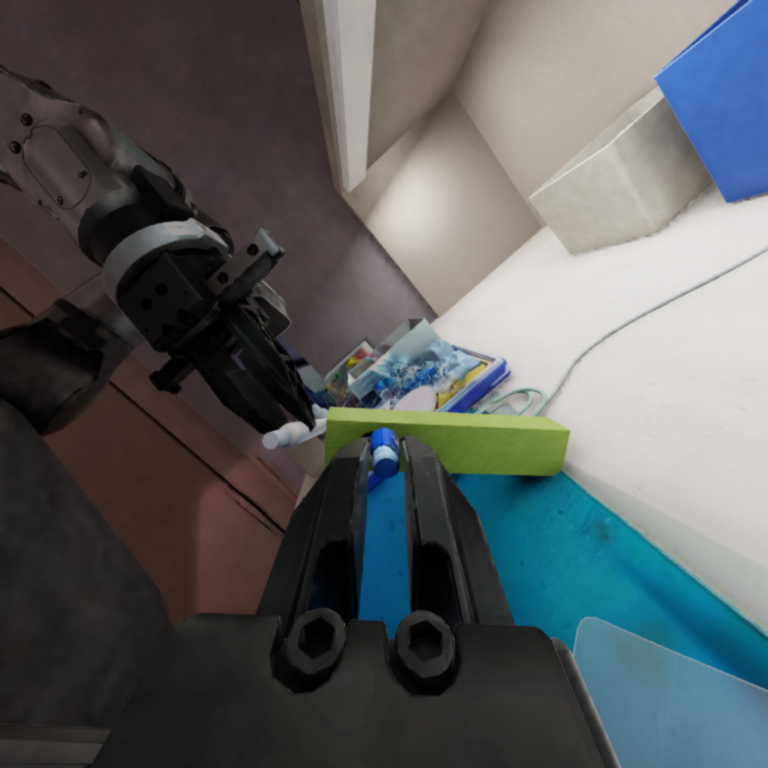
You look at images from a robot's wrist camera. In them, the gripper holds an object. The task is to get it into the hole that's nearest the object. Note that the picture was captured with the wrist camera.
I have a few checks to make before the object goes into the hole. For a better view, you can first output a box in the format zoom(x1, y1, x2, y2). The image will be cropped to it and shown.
zoom(330, 400, 430, 500)
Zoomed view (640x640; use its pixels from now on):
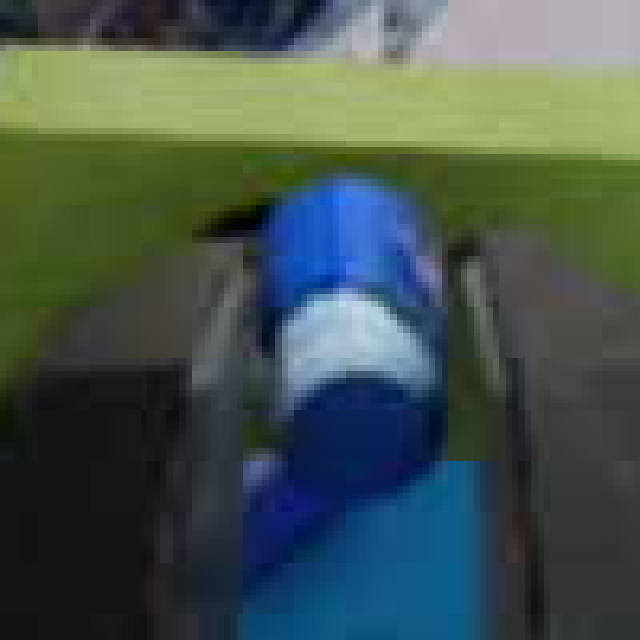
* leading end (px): (345, 258)
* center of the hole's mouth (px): (275, 295)
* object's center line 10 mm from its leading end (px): (352, 343)
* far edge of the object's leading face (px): (359, 339)
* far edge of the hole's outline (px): (292, 387)
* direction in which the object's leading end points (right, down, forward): [-0.04, -0.29, 0.96]
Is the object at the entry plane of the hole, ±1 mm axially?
no
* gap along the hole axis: 5.4 mm
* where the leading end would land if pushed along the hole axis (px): (337, 224)
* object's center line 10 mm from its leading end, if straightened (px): (361, 330)
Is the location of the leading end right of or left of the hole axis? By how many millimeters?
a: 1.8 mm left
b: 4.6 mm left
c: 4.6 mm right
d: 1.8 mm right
c
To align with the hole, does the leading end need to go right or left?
left
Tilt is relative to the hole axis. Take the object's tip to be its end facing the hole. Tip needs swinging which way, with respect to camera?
Away from the camera.
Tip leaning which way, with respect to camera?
Toward the camera.
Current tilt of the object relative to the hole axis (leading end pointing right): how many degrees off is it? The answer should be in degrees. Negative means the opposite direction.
4
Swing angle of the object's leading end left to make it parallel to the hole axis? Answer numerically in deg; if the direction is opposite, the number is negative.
4
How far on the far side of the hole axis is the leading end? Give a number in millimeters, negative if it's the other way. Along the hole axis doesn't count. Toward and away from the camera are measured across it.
-3.8
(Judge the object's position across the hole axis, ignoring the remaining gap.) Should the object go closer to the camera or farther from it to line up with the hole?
Farther
